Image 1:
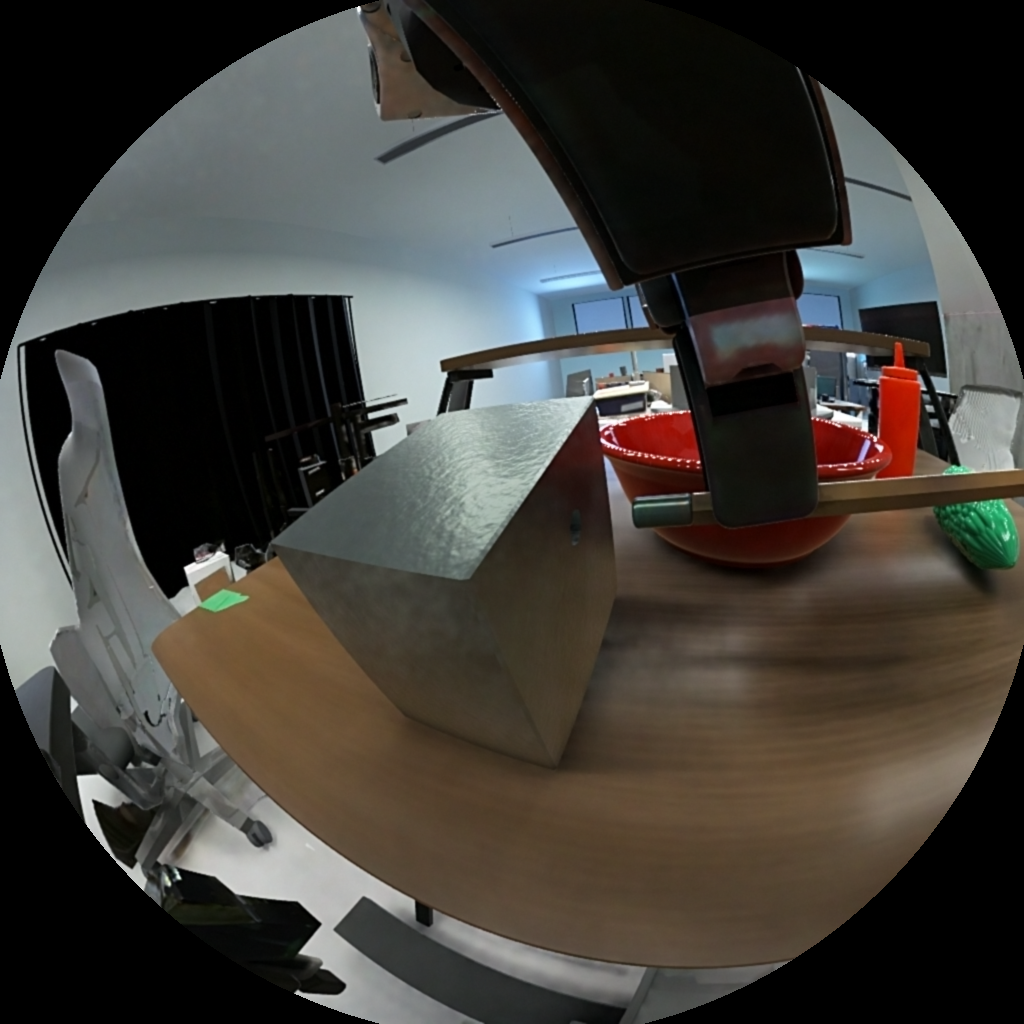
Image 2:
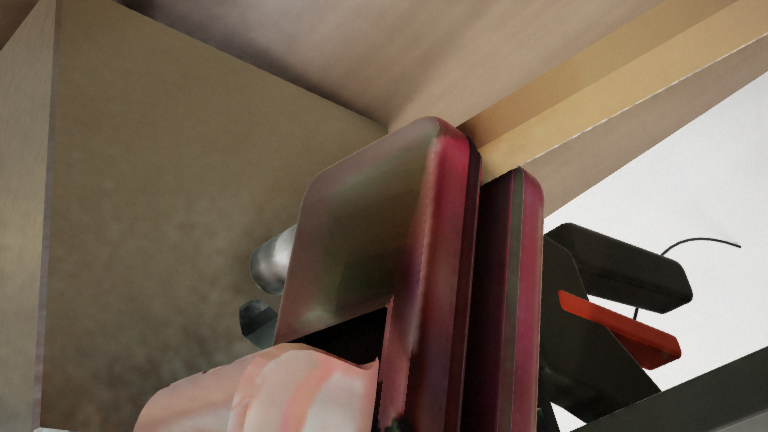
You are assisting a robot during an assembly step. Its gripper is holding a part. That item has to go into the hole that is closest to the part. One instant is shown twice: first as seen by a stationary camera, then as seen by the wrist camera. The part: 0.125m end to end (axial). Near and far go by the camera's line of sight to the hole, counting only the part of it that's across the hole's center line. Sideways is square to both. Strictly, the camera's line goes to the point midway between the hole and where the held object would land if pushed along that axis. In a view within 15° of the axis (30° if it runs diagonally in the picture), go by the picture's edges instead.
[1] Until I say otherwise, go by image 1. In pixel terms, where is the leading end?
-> (633, 513)
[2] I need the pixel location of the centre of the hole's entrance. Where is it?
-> (575, 527)
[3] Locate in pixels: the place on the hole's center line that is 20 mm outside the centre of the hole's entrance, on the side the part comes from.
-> (672, 531)
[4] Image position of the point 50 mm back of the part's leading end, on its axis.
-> (853, 497)
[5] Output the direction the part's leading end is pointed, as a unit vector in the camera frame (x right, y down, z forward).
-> [-0.87, 0.07, 0.49]
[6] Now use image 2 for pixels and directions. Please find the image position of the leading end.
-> (267, 272)
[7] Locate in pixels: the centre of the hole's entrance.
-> (261, 324)
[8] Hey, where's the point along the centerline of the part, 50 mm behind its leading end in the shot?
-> (591, 88)
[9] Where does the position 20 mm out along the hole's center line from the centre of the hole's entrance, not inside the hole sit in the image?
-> (356, 262)
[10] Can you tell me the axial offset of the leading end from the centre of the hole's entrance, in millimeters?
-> 11.2 mm
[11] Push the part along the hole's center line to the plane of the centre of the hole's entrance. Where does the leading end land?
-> (217, 307)
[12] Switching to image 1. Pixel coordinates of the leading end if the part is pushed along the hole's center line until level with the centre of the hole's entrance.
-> (584, 511)
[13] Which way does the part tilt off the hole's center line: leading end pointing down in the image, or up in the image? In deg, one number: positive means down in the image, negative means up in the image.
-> 5
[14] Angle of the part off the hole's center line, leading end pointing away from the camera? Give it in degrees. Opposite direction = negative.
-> 3
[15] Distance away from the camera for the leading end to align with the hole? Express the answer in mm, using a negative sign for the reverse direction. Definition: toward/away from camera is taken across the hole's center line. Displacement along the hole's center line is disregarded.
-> -6.5
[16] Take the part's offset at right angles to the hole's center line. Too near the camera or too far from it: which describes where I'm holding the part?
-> Too far from it.
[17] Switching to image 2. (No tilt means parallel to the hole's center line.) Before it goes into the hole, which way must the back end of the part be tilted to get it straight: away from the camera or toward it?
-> The back end must be tilted 4° away from the camera.
